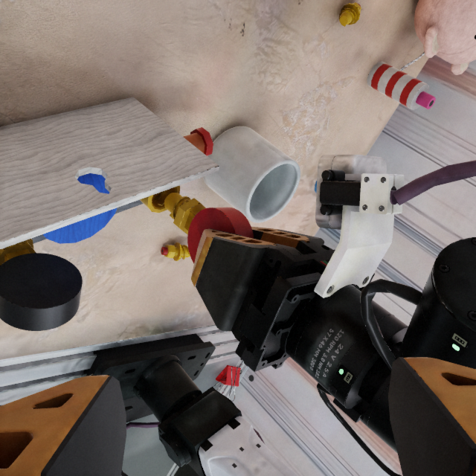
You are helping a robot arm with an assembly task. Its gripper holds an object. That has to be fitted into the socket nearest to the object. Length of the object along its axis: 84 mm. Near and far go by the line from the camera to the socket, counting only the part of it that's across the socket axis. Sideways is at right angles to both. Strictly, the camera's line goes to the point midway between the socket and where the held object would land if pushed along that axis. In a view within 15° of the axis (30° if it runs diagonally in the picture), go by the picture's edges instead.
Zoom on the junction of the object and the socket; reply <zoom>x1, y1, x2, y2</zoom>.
<zoom>150, 160, 250, 260</zoom>
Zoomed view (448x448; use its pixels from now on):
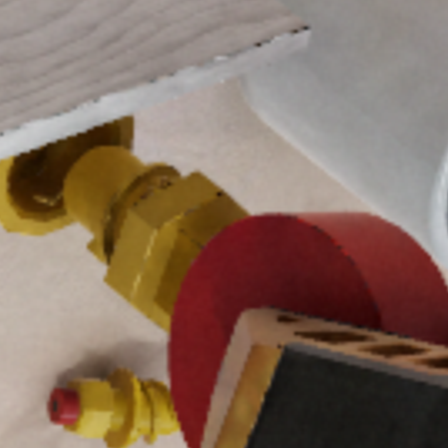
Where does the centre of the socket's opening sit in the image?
(64, 164)
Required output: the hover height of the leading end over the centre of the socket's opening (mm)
0.8 mm
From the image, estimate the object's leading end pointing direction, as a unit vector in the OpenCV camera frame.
[-0.65, -0.53, 0.54]
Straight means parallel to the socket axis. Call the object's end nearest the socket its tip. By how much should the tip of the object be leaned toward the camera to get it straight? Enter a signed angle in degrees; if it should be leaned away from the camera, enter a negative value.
3°
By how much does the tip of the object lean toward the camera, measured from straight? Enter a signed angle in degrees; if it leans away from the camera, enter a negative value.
-3°
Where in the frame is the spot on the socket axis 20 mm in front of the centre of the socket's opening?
(134, 228)
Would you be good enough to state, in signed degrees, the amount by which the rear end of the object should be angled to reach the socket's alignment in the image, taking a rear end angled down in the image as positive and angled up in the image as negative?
+2°
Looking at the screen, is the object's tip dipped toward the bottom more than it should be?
Yes
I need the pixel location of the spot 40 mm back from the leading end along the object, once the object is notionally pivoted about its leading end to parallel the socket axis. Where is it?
(237, 310)
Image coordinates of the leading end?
(94, 178)
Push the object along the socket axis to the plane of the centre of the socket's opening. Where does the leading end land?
(91, 176)
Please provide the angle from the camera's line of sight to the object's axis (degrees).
49°
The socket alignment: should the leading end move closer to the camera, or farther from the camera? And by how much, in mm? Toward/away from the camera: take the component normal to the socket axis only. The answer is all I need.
Closer, 7.6 mm
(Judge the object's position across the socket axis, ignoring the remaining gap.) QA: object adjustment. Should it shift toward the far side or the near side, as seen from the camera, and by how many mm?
Near side, 7.6 mm
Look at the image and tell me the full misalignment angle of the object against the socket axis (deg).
3°
